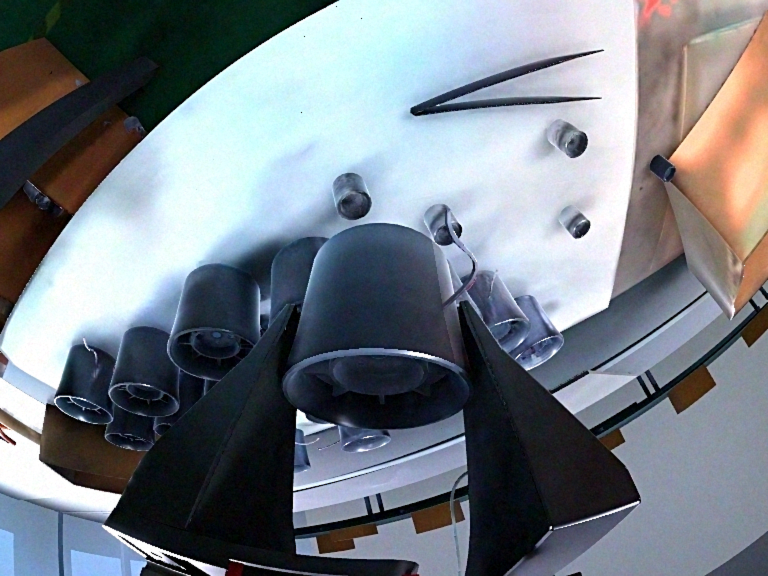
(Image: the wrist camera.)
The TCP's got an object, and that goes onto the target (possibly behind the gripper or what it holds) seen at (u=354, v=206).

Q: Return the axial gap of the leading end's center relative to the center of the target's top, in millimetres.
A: 50 mm

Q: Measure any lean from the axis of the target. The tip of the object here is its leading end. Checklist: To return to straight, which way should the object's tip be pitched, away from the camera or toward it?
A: The tip should be pitched 3.0° toward the camera.

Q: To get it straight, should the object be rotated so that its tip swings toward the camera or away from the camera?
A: Toward the camera

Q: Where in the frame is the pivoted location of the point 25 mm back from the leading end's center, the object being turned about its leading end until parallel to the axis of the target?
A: (397, 329)

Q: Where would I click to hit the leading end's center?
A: (380, 277)

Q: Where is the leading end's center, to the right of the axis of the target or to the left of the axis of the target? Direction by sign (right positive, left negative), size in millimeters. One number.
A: 2

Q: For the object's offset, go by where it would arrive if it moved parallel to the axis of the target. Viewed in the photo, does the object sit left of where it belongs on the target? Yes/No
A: No

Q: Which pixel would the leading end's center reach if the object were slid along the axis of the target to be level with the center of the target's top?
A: (358, 206)

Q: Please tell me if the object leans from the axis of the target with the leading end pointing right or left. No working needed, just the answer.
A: right

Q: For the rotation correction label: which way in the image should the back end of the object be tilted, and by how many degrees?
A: Right, 13.6°
